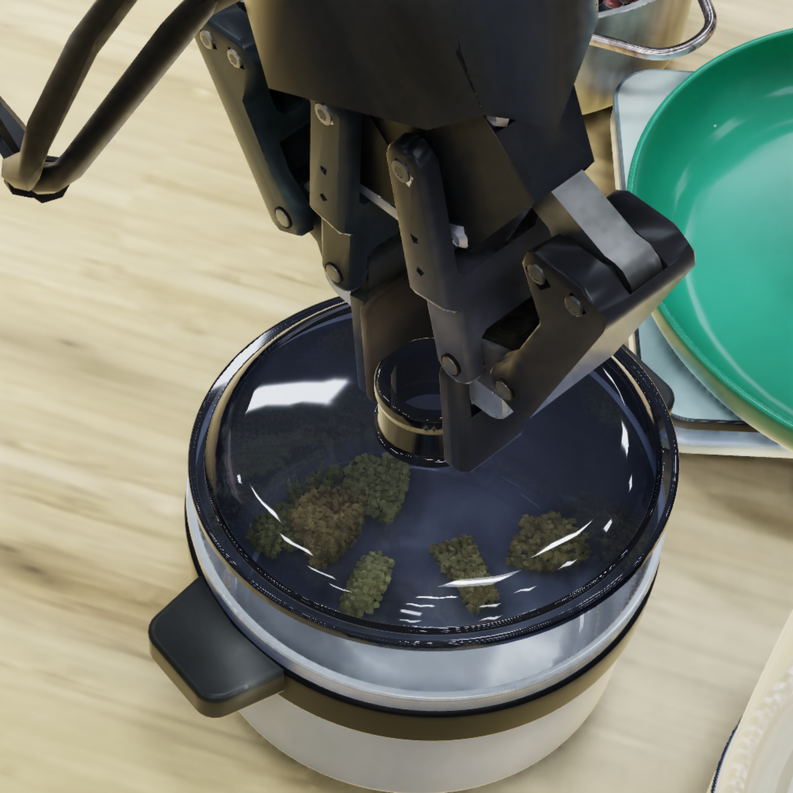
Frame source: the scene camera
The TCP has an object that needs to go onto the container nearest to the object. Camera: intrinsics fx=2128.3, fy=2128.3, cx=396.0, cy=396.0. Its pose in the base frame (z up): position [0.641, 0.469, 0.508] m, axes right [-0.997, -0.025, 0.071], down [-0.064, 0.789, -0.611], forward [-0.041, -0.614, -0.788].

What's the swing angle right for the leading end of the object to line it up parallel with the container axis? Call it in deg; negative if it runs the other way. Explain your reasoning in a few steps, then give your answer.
Leading end at (433, 455)
20 mm back along its center line: (433, 400)
If it were straight, that would be at (439, 407)
The difference has a component of 7.6 px left
At about 4.06 px/mm, that's 7.6 / 4.06 = 1.9 mm
Its top leans asin(1.9 / 20) = 5° that way, so its leading end points right
Answer: -5

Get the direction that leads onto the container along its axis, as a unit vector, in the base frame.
[0.00, 0.00, -1.00]

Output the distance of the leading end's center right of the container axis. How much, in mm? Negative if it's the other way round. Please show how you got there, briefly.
Leading end at (433, 455), container at (427, 488)
Gap along the axis ≈ 13.3 mm
Pushed straight on, it lands at (428, 485)
Its miss has a component of 0.7 px right
Scale that way ≈ 3.87 px/mm
Offset = 0.7 / 3.87 = 0.2 mm
Answer: 0.2

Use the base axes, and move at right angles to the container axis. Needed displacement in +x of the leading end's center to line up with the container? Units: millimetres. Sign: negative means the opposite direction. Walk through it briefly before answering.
Move right ≈ -0.2 mm, along [-0.99, 0.10, 0.00]
Move away from the camera ≈ -0.8 mm, along [-0.10, -0.99, 0.00]
x: -0.2 × -0.99 + -0.8 × -0.1 = 0.3 mm
Answer: 0.3

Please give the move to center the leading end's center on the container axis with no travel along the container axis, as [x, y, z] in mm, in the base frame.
[0.3, 0.8, 0.0]

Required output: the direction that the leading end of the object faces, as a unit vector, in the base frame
[-0.08, 0.11, -0.99]

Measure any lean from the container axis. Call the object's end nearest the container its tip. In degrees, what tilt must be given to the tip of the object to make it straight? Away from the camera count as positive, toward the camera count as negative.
+6°

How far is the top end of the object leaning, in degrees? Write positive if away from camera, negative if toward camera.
+6°
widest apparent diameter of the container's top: 482 px
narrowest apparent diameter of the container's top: 391 px
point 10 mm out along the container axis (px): (430, 465)
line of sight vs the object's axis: 43°
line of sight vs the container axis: 36°
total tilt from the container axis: 8°
